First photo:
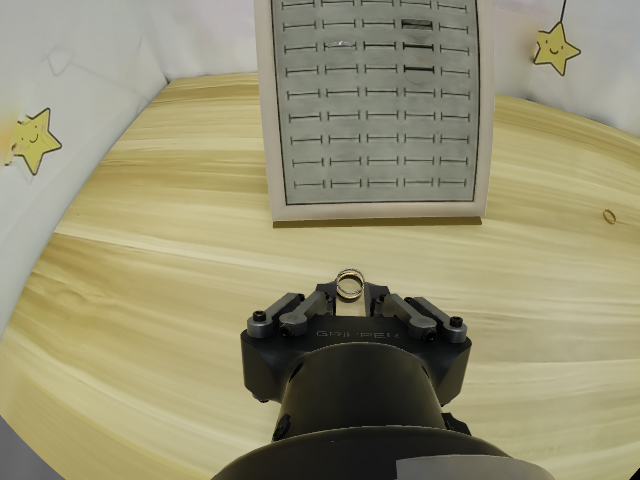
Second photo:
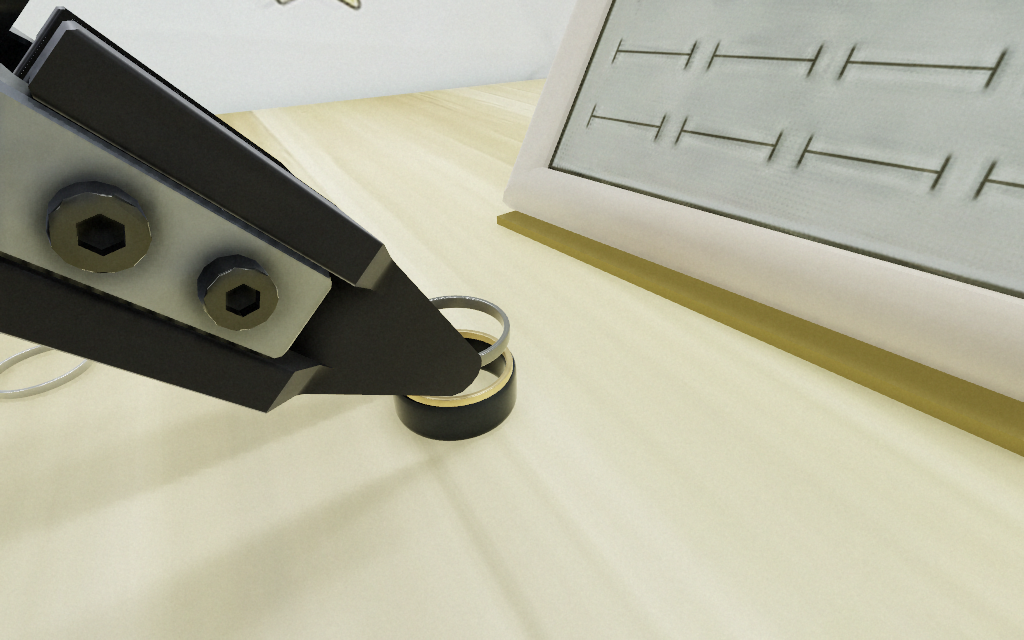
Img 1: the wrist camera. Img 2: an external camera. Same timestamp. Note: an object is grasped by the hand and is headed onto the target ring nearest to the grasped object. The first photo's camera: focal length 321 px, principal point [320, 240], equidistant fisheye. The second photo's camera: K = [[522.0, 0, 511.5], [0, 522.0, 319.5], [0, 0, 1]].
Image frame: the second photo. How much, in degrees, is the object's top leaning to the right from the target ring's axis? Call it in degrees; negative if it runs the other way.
0.2
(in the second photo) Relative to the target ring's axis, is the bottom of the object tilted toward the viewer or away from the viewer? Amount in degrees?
1.3 degrees away
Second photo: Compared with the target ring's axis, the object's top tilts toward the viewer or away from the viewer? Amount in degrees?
1.3 degrees toward
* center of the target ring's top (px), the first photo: [350, 284]
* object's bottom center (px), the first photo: [350, 281]
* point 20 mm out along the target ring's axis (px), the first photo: [350, 272]
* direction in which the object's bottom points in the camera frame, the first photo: [0.03, 0.56, 0.83]
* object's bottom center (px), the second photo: [450, 337]
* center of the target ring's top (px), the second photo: [453, 360]
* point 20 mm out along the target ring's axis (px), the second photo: [442, 259]
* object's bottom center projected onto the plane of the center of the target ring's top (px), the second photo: [452, 360]
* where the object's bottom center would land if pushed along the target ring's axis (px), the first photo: [350, 284]
